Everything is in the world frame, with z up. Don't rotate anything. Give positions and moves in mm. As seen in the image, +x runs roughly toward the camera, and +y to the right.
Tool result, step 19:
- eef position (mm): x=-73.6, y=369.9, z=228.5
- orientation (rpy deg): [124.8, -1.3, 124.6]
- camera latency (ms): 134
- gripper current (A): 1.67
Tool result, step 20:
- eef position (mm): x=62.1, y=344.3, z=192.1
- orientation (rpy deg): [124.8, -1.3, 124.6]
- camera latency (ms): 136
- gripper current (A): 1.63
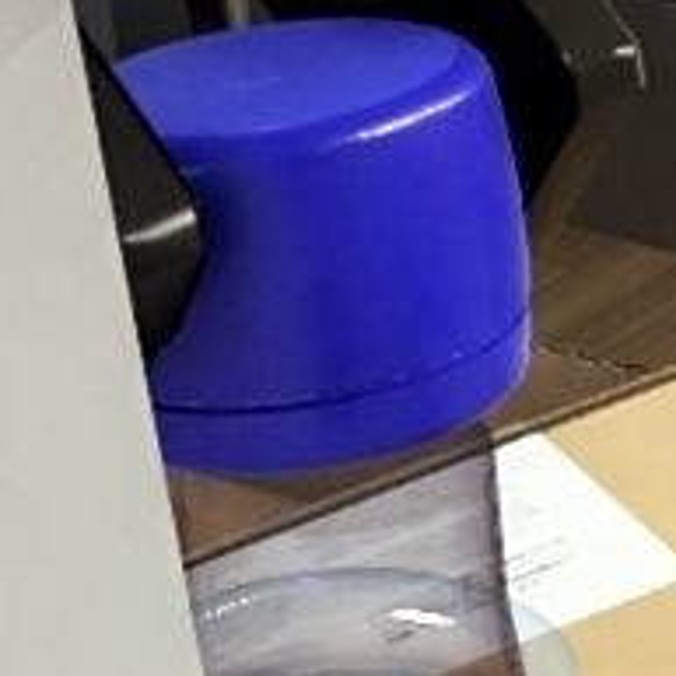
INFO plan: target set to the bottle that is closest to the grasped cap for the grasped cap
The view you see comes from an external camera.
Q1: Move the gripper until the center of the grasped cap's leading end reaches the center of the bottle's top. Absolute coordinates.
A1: x=61.9, y=344.9, z=187.4
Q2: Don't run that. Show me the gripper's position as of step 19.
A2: x=-73.6, y=369.9, z=228.5
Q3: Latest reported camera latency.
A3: 136 ms
